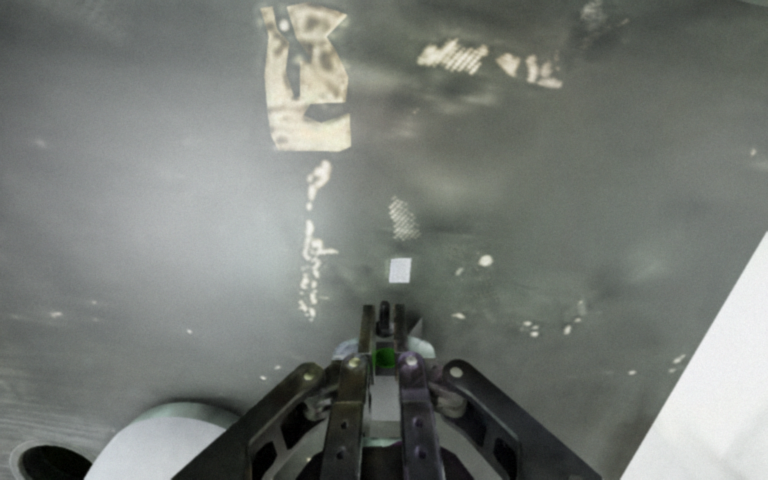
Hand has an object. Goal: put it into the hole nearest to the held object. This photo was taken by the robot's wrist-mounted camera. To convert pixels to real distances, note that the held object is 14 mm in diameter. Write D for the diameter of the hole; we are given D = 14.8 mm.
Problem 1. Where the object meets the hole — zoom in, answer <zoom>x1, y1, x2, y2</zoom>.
<zoom>310, 280, 430, 400</zoom>
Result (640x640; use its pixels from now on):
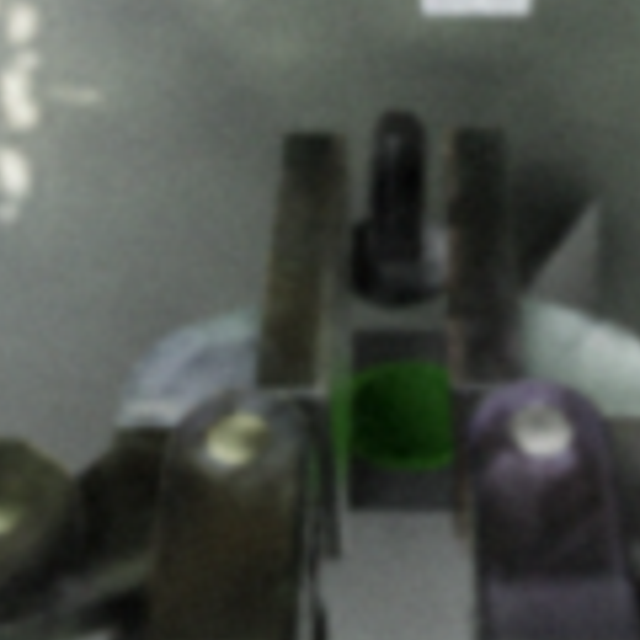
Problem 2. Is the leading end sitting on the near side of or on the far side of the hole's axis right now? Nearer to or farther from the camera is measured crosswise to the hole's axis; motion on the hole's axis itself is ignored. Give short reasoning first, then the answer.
Leading end at x=394, y=286, hole at x=409, y=413
Gap along the axis ≈ 15.4 mm
Pushed straight in, it lands at x=395, y=400
Its miss has a component of 13.5 px to the far side
Scale that way ≈ 6.12 px/mm
Offset = 13.5 / 6.12 = 2.2 mm
Final answer: far side
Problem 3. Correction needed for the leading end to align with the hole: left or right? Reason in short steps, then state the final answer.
Leading end at x=394, y=286, hole at x=409, y=413
Gap along the axis ≈ 15.4 mm
Pushed straight in, it lands at x=395, y=400
Its miss has a component of 14.4 px left
Scale that way ≈ 8.75 px/mm
Offset = 14.4 / 8.75 = 1.6 mm
Final answer: right
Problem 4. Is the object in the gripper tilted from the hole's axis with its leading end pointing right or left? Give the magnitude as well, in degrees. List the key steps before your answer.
Leading end at x=394, y=286
20 mm back along its center line: x=397, y=135
If it were straight, that would be at x=393, y=128
The difference has a component of 4.1 px right
At about 9.31 px/mm, that's 4.1 / 9.31 = 0.4 mm
Its tail end leans asin(0.4 / 20) = 1° that way, so its leading end points left
Final answer: 1° left
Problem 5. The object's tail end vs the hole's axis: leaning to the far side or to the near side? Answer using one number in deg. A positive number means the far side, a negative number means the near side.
-4
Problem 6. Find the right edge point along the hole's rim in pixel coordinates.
x=474, y=413
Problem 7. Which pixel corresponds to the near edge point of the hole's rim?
x=410, y=461
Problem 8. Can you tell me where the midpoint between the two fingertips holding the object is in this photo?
x=397, y=201
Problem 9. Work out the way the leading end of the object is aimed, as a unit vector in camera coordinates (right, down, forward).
[-0.02, 0.93, 0.37]
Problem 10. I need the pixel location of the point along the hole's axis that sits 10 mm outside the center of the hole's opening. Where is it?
x=409, y=339
